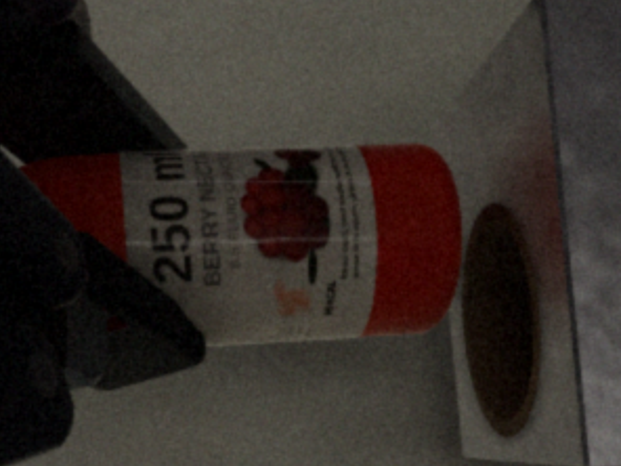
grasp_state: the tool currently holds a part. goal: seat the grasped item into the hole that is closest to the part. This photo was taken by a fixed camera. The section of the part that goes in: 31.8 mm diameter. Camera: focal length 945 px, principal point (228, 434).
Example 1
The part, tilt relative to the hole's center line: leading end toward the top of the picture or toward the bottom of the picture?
Down
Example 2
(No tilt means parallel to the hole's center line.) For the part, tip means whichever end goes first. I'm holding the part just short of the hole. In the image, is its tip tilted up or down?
Down
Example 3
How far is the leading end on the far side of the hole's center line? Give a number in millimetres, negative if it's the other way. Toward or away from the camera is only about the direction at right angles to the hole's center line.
5.1
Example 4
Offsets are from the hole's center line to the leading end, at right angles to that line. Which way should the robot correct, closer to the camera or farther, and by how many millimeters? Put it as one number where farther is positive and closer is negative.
-5.1 mm
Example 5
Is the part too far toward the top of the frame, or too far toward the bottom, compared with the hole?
Too far toward the top
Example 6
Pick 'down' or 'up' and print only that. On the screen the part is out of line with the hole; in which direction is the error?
up
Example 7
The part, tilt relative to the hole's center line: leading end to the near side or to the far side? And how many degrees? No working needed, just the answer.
5° to the far side
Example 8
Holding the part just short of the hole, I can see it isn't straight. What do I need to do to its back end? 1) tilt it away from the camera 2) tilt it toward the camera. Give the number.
1
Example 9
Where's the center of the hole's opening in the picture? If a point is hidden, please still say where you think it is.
(496, 321)
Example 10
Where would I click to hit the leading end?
(434, 239)
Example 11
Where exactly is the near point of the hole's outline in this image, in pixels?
(533, 323)
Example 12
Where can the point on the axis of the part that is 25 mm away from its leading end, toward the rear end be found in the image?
(291, 246)
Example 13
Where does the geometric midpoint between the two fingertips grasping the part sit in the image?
(139, 276)
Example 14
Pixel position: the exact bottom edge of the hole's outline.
(501, 420)
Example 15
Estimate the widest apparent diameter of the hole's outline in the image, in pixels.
200
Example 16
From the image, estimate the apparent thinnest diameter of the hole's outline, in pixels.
66
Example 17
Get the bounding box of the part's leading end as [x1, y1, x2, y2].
[407, 148, 468, 326]
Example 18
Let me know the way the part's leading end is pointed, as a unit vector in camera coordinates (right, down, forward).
[0.99, -0.07, 0.12]
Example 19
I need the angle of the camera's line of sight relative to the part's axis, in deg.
70
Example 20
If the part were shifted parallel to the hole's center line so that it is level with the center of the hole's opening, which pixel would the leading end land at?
(482, 235)
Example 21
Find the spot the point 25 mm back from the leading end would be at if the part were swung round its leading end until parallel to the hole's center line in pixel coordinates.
(290, 252)
